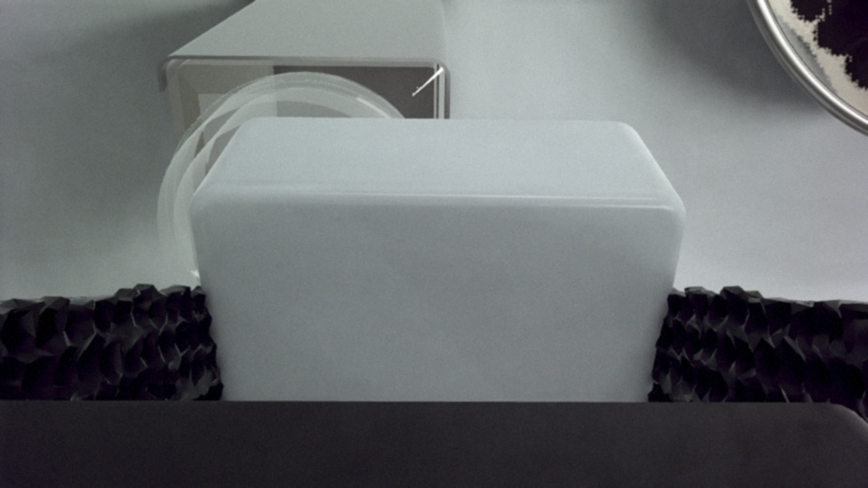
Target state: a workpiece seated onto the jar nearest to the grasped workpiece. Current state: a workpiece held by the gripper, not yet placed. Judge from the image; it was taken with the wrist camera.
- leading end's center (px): [435, 291]
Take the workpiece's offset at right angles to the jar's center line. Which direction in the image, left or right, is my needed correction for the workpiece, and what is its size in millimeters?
Left, 25.9 mm
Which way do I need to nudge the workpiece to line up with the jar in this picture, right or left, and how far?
Left, 25.9 mm
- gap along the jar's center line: 21.8 mm
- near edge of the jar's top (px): [314, 103]
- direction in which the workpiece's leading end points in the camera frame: [0.01, -0.49, 0.87]
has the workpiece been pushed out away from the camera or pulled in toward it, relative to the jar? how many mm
pulled in toward the camera, 5.6 mm
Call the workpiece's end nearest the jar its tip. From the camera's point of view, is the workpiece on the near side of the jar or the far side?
The near side.
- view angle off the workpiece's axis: 33°
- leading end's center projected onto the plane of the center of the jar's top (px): [435, 235]
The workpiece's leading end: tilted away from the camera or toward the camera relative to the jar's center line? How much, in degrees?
toward, 4°
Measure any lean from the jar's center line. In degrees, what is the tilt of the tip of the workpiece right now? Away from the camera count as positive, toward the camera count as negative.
-4°
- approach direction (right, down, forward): [0.00, -0.44, 0.90]
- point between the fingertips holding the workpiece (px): [434, 331]
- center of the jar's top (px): [295, 235]
